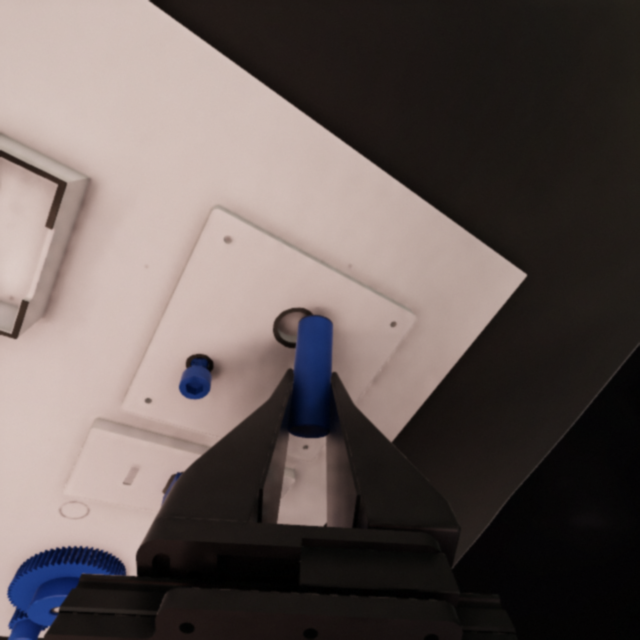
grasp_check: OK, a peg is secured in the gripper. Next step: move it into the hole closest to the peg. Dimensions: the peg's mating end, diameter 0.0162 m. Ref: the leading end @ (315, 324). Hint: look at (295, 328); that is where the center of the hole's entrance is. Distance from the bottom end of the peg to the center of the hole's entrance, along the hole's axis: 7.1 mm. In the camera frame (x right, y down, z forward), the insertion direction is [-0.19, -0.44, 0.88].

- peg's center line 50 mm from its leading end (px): (308, 432)
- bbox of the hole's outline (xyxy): [277, 312, 312, 343]
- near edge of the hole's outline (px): (290, 312)
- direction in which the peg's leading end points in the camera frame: [0.04, -0.82, 0.58]
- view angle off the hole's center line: 28.6°
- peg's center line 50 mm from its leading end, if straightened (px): (342, 391)
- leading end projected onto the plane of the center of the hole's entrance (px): (313, 317)

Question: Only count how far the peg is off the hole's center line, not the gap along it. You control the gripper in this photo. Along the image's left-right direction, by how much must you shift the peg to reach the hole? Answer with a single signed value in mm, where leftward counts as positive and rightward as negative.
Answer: +9.6 mm

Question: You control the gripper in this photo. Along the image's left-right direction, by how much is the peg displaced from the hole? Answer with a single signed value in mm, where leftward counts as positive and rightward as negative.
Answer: -9.6 mm

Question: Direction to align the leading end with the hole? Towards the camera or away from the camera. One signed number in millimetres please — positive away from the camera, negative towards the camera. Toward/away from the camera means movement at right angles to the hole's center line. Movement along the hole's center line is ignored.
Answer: 2.4

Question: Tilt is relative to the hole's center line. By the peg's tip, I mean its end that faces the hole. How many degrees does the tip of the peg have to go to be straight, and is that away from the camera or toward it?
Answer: 24.8°, away from the camera

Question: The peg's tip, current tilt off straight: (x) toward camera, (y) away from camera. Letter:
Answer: x
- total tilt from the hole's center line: 31.0°
